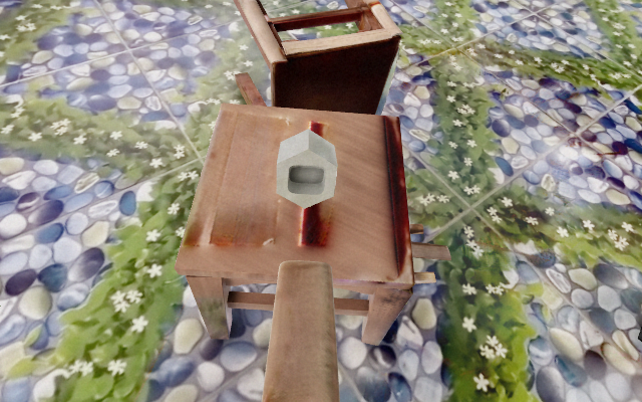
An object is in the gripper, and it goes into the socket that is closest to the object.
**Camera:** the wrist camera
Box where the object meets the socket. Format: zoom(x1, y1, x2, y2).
zoom(140, 62, 480, 402)
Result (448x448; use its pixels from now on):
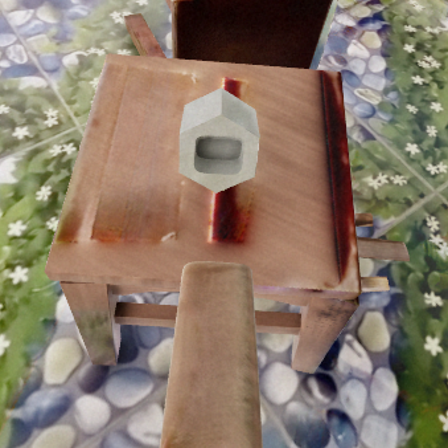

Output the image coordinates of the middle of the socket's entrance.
[218, 155]

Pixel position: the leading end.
[216, 280]

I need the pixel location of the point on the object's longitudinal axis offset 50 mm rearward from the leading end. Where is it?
[213, 384]

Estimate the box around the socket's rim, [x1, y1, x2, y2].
[193, 135, 243, 174]

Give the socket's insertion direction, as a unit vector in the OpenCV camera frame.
[-0.03, -0.53, 0.85]

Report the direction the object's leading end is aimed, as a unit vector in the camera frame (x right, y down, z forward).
[-0.02, -0.52, 0.85]

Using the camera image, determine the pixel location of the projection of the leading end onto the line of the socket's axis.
[217, 270]

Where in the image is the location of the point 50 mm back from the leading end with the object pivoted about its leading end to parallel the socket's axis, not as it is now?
[215, 385]

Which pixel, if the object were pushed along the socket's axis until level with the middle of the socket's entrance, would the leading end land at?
[218, 163]

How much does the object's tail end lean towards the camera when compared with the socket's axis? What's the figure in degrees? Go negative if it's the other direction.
0

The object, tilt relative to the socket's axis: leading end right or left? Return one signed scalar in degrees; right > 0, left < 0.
1

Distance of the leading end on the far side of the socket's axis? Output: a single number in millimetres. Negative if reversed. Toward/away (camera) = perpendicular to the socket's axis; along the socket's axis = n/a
6

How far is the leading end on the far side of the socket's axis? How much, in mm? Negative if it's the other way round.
6

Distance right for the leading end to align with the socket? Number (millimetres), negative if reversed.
0

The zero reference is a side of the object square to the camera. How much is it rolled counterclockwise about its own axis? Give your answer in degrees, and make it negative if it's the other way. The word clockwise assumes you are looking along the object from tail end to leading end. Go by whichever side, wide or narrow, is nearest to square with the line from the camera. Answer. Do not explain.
-2
